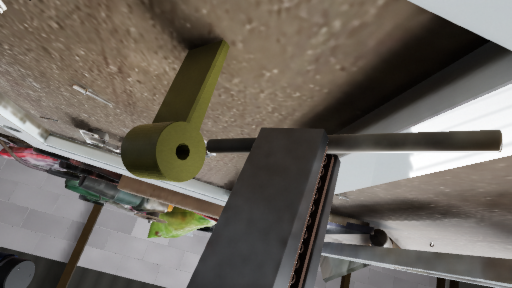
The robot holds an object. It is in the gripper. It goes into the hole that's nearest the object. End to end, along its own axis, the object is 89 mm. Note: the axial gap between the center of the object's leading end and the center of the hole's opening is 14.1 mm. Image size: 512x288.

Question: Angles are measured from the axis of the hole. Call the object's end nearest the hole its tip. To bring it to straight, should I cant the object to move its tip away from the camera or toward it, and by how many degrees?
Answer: Tip away from the camera, 8°
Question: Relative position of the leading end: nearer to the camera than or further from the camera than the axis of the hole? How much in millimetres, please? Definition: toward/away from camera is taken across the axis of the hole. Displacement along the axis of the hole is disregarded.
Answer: Further, 2.5 mm
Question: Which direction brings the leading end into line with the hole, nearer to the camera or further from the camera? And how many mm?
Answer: Nearer, 2.5 mm
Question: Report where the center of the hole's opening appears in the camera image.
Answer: (182,151)
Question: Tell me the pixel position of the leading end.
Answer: (210,146)
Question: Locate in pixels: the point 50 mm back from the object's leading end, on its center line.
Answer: (336,144)
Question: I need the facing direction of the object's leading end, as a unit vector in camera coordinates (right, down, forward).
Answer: [-0.85, 0.02, 0.52]
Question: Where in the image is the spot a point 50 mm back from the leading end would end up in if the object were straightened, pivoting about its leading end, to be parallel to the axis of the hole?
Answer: (328,145)
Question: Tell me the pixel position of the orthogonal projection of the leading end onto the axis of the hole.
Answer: (205,152)
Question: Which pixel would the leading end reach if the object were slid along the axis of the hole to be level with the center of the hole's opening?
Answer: (187,146)
